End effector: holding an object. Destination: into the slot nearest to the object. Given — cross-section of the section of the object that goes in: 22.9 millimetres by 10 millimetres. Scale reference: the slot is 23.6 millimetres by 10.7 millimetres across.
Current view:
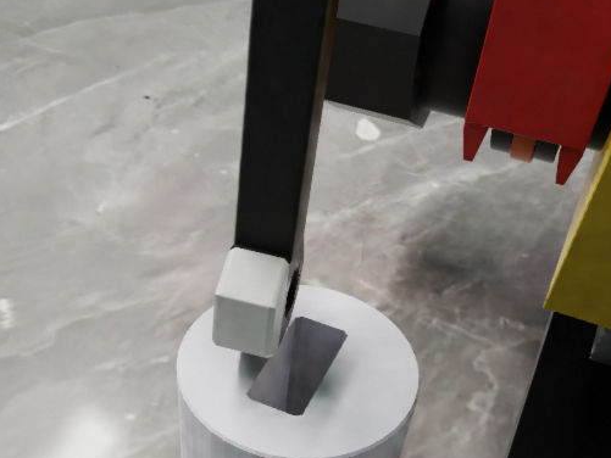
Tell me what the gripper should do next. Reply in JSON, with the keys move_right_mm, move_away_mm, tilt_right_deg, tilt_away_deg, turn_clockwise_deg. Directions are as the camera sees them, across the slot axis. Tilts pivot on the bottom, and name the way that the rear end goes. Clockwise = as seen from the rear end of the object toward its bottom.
{"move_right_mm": 8.2, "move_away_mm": -2.3, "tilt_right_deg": -2, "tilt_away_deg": -6, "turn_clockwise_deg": 9}
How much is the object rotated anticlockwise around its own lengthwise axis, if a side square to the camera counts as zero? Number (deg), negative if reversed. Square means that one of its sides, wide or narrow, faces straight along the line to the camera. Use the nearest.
-12
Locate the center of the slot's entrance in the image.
[298, 363]
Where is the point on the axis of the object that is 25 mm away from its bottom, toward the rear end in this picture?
[269, 207]
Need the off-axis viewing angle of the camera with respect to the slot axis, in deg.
44
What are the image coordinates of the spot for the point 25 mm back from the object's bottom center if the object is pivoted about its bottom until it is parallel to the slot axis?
[262, 215]
